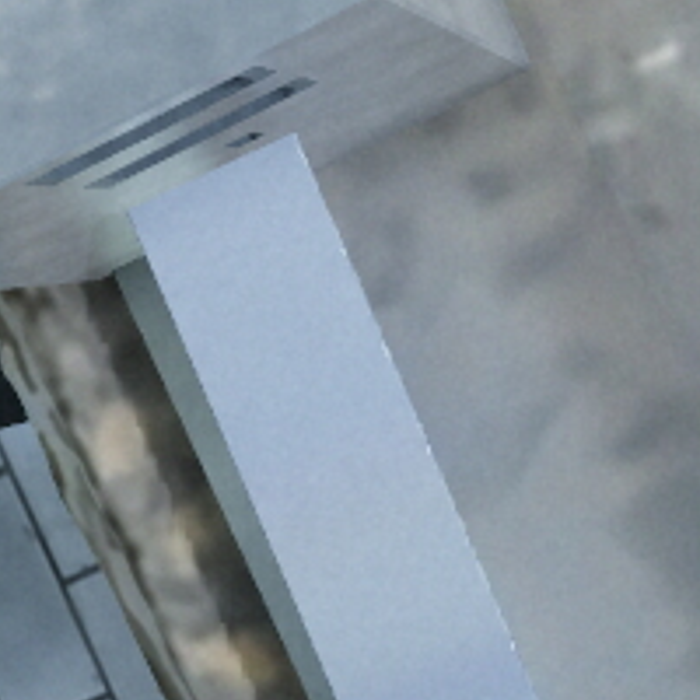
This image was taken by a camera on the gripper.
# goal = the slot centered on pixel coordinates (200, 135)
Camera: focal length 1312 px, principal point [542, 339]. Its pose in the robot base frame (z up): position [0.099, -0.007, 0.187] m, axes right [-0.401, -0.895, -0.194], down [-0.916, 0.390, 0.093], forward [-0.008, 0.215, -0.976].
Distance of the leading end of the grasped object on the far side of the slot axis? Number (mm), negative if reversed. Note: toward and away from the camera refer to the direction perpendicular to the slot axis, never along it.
-6.8
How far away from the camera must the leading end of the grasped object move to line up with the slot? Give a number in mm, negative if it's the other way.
6.8
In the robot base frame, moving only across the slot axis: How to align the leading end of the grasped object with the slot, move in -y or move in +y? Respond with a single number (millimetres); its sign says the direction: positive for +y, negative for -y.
2.1
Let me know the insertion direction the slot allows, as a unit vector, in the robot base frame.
[1.00, 0.00, 0.00]
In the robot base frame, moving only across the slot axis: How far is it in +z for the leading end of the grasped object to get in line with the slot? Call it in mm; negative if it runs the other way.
-6.5
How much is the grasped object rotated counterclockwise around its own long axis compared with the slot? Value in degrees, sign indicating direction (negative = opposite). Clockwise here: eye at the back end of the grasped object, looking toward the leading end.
-6
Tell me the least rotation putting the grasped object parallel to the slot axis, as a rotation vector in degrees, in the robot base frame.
[0, -1, 0]
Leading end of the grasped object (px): [210, 172]
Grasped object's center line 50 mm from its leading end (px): [398, 611]
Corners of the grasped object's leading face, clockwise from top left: [127, 209], [291, 133], [294, 134], [131, 210]
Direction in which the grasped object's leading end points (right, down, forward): [-0.39, -0.92, 0.00]
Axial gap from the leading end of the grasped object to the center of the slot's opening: 5.6 mm
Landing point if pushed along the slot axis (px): [188, 123]
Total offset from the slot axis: 6.9 mm
